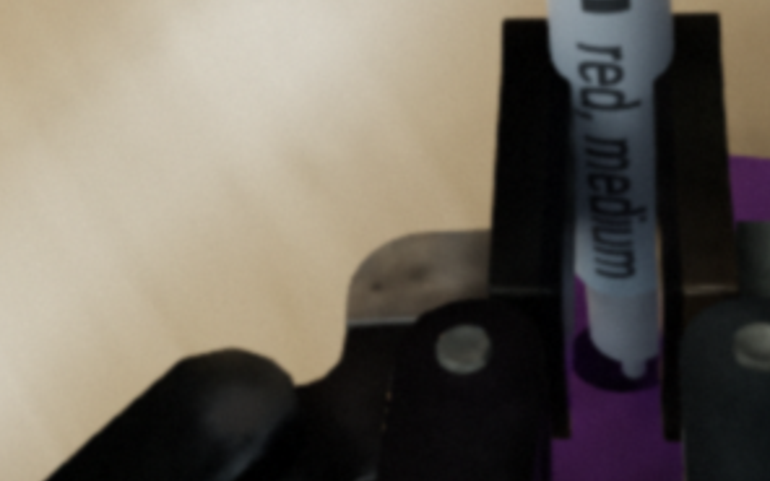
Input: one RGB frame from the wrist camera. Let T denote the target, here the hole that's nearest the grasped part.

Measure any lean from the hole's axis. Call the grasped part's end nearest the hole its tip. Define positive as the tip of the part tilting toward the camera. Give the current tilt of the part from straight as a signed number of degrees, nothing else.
-15

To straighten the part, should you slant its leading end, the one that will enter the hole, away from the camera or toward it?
toward

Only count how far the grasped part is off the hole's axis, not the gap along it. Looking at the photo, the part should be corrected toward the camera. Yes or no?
No

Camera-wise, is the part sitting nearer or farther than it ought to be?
nearer
